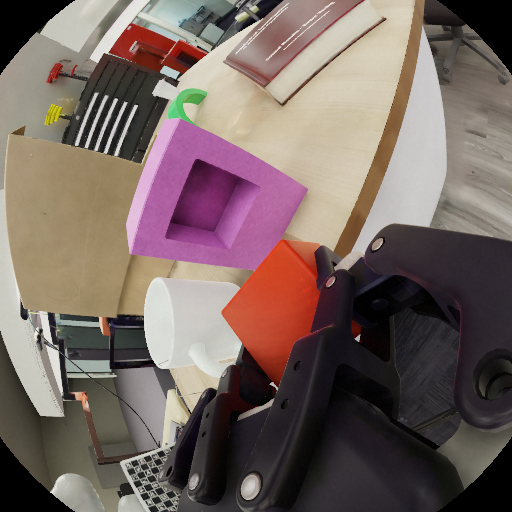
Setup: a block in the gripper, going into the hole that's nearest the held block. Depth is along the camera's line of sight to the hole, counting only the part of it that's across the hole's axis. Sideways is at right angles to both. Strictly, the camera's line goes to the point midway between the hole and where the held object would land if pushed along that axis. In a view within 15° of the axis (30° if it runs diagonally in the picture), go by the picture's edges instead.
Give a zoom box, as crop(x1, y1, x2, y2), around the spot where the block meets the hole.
crop(80, 80, 360, 360)
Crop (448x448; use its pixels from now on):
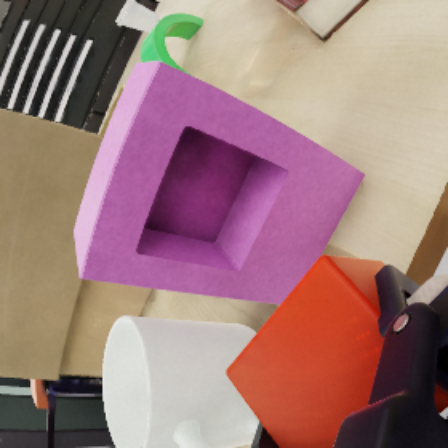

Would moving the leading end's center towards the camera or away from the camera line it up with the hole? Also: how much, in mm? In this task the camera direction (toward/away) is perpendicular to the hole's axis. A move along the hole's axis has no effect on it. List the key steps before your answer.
Leading end at (308, 310), hole at (215, 208)
Gap along the axis ≈ 55.1 mm
Pushed straight in, it lands at (237, 239)
Its miss has a component of 38.2 px away from the camera
Scale that way ≈ 1.83 px/mm
Offset = 38.2 / 1.83 = 20.9 mm
Answer: towards, 20.9 mm

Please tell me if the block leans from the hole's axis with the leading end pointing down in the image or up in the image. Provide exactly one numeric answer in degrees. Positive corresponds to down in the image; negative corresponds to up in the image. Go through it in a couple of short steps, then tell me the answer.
Leading end at (308, 310)
30 mm back along its center line: (365, 375)
If it were straight, that would be at (365, 367)
The difference has a component of 6.8 px down in the image
At about 3.16 px/mm, that's 6.8 / 3.16 = 2.2 mm
Its back end leans asin(2.2 / 30) = 4° that way, so its leading end points up in the image
Answer: -4

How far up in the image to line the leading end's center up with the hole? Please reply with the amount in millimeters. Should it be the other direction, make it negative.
2.8

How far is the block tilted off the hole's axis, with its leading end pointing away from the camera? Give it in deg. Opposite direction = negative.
-18

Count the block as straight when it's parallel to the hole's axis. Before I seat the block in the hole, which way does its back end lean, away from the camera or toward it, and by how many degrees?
Away from the camera, by 18 degrees.

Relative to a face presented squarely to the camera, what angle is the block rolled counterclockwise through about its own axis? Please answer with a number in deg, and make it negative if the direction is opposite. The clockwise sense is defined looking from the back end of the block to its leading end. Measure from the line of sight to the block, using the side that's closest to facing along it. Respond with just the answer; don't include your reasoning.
25
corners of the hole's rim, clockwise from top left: (185, 124), (290, 171), (239, 272), (134, 253)
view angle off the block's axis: 73 degrees
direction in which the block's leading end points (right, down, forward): [-0.60, -0.70, 0.39]
